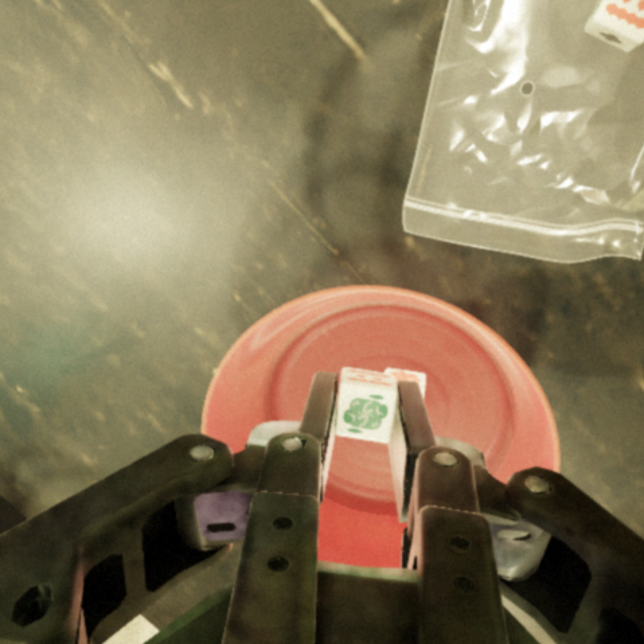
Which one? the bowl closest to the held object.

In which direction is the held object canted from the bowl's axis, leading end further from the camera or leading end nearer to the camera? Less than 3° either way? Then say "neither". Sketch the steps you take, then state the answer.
If it were straight, the held object would be seen about 25° from end-on
It's seen about 18° from end-on
Its rear end leans 25 - 18 = 7° nearer to the camera, so its leading end points further from the camera
Answer: Further
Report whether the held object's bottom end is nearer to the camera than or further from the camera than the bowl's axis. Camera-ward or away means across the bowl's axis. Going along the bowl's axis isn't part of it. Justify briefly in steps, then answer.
Leading end at (365, 395), bowl at (370, 464)
Gap along the axis ≈ 7.8 mm
Pushed straight in, it lands at (368, 385)
Its miss has a component of 75.6 px nearer to the camera
Scale that way ≈ 2.75 px/mm
Offset = 75.6 / 2.75 = 27.5 mm
Answer: Nearer
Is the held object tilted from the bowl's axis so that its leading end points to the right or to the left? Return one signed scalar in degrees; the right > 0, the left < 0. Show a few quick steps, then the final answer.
Leading end at (365, 395)
10 mm back along its center line: (365, 405)
If it were straight, that would be at (360, 408)
The difference has a component of 4.3 px to the right
At about 3.53 px/mm, that's 4.3 / 3.53 = 1.2 mm
Its rear end leans asin(1.2 / 10) = 7° that way, so its leading end points to the left
Answer: -7
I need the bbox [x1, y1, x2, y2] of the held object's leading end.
[335, 365, 395, 423]
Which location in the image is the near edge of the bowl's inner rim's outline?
(422, 299)
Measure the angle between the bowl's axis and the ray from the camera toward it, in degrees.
31°
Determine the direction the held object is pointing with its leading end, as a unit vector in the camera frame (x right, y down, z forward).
[0.02, -0.28, 0.96]
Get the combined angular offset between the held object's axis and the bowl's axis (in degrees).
10°
